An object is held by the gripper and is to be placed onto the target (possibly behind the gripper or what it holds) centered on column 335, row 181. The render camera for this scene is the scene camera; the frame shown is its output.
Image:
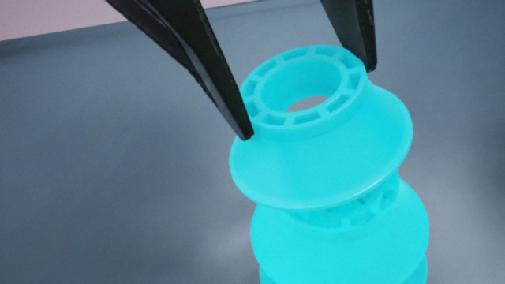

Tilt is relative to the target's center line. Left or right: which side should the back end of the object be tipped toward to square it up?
Right
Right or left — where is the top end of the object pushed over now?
It is pushed over to the left.
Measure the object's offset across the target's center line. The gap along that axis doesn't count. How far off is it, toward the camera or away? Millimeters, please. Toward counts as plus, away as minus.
-11 mm
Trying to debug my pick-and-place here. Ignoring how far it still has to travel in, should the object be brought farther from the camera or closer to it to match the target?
Closer
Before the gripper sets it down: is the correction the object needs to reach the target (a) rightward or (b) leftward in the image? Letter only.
a
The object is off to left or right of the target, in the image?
Left
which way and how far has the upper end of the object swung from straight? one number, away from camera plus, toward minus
+5.8°
